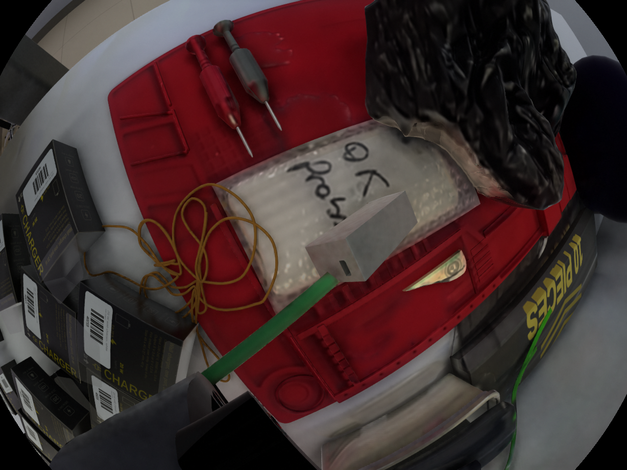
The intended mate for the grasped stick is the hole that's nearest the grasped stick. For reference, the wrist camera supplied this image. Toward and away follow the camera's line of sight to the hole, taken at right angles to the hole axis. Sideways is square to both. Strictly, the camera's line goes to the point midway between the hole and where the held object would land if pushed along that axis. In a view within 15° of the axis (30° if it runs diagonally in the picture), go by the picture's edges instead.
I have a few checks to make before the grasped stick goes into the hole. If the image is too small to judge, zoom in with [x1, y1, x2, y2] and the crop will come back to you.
[270, 240, 370, 340]
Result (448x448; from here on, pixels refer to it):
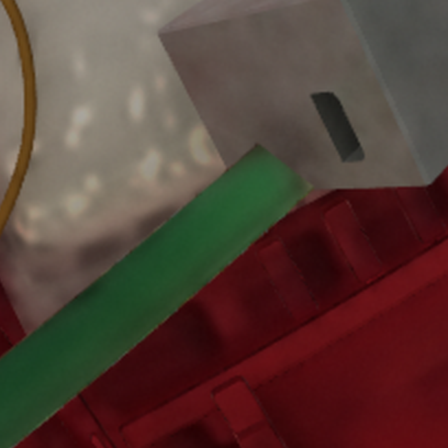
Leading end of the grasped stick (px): [290, 166]
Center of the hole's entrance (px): [338, 127]
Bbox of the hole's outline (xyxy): [310, 91, 364, 162]
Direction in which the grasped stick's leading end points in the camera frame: [0.65, -0.42, 0.63]
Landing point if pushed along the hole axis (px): [308, 151]
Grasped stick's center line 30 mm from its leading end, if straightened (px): [65, 360]
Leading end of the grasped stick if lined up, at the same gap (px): [320, 143]

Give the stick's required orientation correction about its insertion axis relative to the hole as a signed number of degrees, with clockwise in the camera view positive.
24°

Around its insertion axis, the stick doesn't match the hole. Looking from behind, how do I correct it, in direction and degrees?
Clockwise by 24°

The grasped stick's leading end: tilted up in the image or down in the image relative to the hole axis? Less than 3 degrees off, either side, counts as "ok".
ok

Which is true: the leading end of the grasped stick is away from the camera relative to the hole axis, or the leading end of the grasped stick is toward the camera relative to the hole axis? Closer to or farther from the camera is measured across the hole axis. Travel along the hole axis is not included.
Away

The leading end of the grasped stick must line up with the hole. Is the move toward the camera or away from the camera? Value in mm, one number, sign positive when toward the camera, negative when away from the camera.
6

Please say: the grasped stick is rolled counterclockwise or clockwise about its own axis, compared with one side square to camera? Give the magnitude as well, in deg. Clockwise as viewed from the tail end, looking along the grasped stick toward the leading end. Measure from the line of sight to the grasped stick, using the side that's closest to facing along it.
Clockwise, 1 degree
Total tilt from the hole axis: 1 degree
